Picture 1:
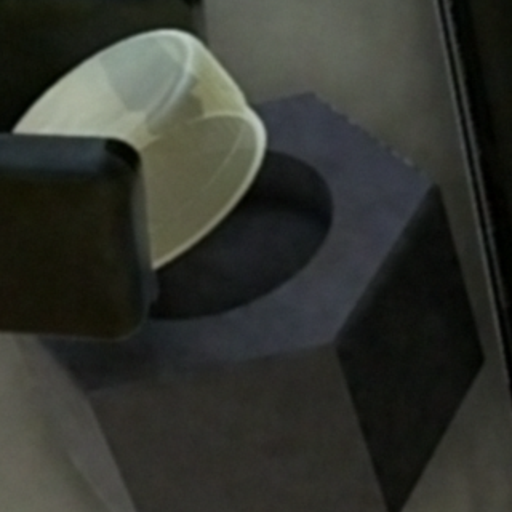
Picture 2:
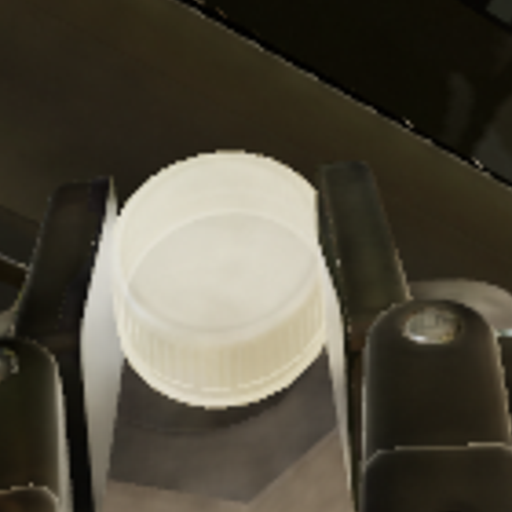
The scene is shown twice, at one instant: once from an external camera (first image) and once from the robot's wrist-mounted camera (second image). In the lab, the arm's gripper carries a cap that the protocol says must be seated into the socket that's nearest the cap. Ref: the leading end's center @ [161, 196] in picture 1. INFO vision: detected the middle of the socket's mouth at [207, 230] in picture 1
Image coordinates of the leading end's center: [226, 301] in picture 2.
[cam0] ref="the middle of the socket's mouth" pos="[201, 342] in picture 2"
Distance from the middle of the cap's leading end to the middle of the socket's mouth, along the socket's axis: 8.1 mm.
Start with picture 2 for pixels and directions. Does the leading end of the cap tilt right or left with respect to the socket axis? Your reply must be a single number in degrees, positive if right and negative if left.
1
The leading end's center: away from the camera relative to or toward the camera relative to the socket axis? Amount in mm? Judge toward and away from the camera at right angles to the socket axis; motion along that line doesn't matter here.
Toward, 2 mm
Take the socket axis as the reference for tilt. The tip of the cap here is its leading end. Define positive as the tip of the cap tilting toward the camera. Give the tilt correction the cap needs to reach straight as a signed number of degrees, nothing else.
18
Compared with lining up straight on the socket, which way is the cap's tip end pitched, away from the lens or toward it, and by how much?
Away from the lens, 18°
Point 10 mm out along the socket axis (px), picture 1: [183, 160]
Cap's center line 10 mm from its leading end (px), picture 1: [108, 129]
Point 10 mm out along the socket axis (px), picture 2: [198, 278]
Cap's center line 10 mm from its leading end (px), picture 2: [222, 254]
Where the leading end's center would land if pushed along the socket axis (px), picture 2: [229, 353]
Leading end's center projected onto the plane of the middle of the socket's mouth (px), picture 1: [181, 252]
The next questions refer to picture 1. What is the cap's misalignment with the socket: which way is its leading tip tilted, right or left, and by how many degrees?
Right, 16 degrees
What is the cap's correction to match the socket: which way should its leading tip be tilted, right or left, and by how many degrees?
Left, 16 degrees
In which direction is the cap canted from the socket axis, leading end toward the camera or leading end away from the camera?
Toward
